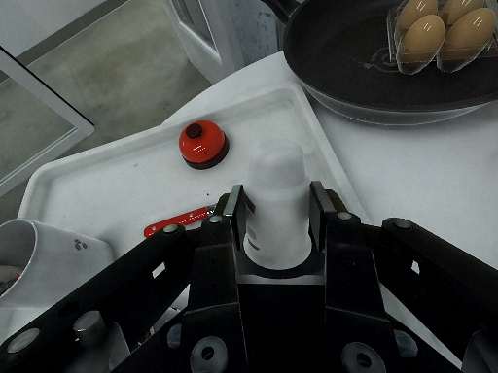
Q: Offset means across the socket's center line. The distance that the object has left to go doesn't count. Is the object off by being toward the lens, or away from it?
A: Toward the lens, 10 mm.
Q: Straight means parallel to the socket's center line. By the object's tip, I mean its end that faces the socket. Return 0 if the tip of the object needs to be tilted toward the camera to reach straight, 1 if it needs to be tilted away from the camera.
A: 1
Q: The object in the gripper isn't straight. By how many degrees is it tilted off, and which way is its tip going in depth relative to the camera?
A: 11°, tip toward the camera
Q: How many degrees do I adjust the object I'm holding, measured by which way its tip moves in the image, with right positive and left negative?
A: -2°
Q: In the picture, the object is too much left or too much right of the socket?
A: Too much left
